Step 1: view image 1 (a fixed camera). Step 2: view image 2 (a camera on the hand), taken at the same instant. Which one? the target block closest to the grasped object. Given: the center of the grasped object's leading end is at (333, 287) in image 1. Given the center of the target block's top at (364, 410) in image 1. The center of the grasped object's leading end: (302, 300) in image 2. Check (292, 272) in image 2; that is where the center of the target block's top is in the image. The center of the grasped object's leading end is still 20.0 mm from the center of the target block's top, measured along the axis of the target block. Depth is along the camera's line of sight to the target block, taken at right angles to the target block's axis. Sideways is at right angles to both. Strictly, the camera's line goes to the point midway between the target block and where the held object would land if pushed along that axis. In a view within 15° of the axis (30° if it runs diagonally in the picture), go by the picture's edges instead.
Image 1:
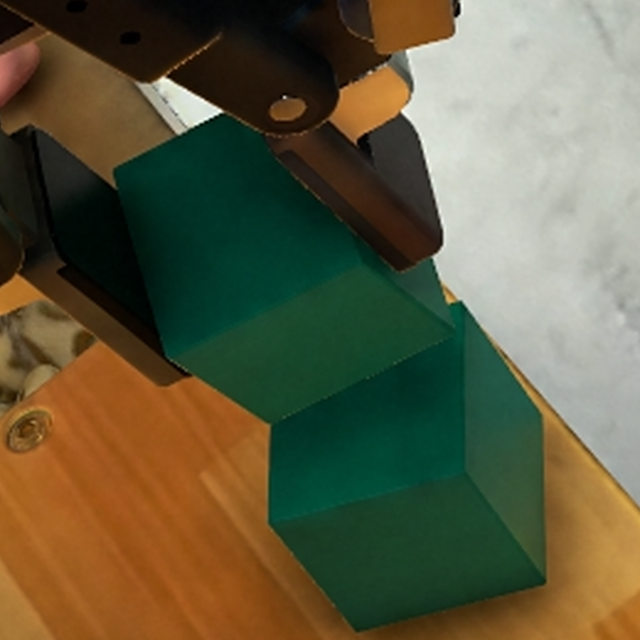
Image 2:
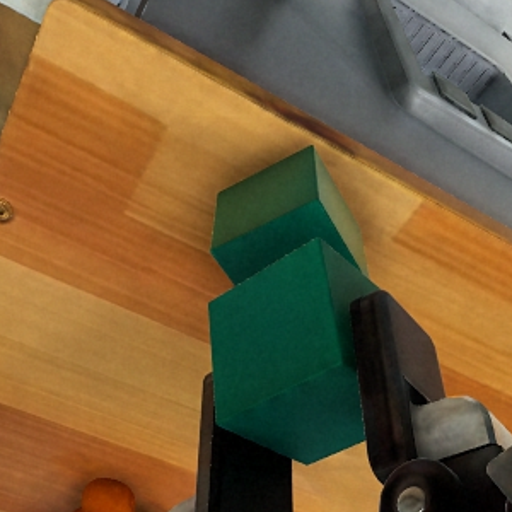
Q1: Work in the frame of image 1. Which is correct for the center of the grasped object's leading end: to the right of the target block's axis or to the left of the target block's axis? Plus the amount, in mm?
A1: right, 6.5 mm
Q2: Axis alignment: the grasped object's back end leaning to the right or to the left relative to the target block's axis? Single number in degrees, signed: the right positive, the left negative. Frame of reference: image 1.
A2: -9
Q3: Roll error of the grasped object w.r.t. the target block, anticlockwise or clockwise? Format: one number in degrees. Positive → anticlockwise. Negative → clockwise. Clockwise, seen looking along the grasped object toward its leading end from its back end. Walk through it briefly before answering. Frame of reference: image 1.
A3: Across its leading end, its midline runs from (240, 334) to (428, 240)
Matched to the target block, that would run from (237, 317) to (432, 257)
So it's rolled about 10° anticlockwise
Final answer: 10
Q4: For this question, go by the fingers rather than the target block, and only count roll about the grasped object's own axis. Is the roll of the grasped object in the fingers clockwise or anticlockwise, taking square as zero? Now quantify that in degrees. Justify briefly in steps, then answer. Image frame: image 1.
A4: Across its leading end, its midline runs from (240, 334) to (428, 240)
Square in the fingers, that would run from (240, 333) to (428, 241)
So it's rolled about 1° anticlockwise
Final answer: anticlockwise, 1 degree
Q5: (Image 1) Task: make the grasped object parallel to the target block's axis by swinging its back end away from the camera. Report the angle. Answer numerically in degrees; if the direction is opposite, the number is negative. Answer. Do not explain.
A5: 13
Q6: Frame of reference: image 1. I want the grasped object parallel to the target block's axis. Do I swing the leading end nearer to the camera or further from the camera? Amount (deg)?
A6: nearer, 13 degrees
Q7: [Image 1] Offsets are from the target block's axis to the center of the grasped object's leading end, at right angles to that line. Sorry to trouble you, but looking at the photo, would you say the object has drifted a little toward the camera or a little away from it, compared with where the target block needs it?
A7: away
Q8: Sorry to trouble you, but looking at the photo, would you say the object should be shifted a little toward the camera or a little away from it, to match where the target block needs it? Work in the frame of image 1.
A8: toward
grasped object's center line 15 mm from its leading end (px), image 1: (282, 250)
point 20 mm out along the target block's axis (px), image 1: (301, 326)
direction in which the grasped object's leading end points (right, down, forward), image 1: [0.43, 0.32, 0.84]
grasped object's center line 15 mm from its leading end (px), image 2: (312, 359)
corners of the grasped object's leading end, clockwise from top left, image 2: (206, 302), (317, 234), (394, 299), (290, 353)
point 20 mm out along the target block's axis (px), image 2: (294, 324)
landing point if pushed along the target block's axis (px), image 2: (299, 249)
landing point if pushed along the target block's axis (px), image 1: (396, 372)
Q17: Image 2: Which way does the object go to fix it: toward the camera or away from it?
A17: Away from the camera, 6.5 mm.
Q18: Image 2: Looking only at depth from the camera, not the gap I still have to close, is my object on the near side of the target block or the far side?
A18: It's on the near side.
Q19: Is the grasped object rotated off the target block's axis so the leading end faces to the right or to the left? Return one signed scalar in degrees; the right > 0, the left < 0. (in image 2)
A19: -5
